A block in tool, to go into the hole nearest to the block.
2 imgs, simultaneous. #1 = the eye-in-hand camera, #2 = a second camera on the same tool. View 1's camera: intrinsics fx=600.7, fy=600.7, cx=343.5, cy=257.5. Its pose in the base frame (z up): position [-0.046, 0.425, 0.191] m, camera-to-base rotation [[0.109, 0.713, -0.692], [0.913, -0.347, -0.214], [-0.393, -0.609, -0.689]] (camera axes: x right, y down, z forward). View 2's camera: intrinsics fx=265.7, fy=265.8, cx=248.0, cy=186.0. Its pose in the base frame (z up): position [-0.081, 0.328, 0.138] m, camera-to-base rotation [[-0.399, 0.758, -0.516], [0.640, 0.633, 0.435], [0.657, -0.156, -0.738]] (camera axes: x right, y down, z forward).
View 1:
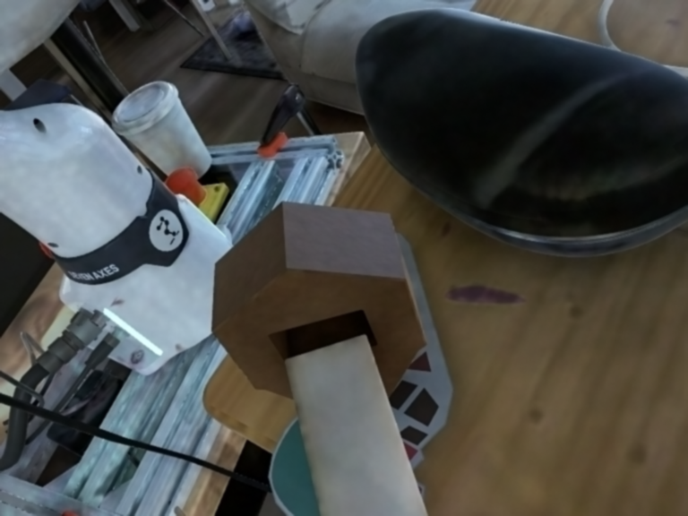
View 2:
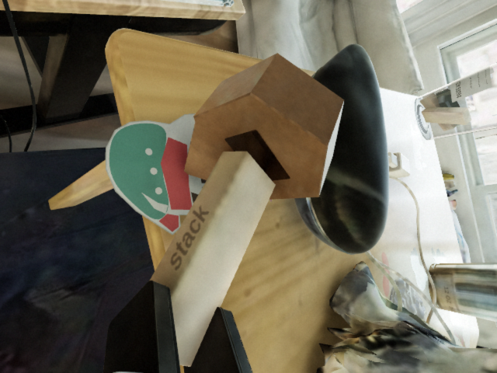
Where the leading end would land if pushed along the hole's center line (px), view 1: [327, 343]

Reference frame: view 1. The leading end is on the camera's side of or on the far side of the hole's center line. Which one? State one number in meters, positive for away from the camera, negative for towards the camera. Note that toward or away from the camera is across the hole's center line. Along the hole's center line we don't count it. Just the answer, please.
0.0020
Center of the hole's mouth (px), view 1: [324, 340]

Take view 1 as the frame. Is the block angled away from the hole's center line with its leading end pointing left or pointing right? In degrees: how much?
Left, 8°

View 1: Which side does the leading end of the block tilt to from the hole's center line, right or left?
Left
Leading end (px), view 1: [329, 357]
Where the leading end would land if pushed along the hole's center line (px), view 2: [254, 160]

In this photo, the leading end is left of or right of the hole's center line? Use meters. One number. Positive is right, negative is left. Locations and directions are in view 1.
0.0009

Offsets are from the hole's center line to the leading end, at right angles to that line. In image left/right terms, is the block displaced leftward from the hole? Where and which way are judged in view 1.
No

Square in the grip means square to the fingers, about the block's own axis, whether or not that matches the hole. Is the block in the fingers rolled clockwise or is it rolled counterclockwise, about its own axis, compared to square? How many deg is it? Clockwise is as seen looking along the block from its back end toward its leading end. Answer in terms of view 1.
Clockwise, 9°
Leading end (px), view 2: [250, 168]
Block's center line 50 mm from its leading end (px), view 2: [193, 279]
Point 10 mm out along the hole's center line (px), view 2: [248, 175]

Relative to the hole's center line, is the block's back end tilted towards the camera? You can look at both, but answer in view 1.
No
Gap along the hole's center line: 0.0049 m
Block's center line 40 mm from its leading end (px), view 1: [368, 493]
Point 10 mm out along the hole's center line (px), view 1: [327, 368]
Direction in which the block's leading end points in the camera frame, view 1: [-0.26, -0.75, 0.61]
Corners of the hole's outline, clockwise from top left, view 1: [267, 334], [363, 309], [378, 345], [288, 368]
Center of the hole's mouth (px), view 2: [257, 158]

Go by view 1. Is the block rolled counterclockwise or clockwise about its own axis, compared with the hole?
Clockwise

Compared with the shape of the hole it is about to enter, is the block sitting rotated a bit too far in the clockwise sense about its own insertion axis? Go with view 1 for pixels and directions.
Yes
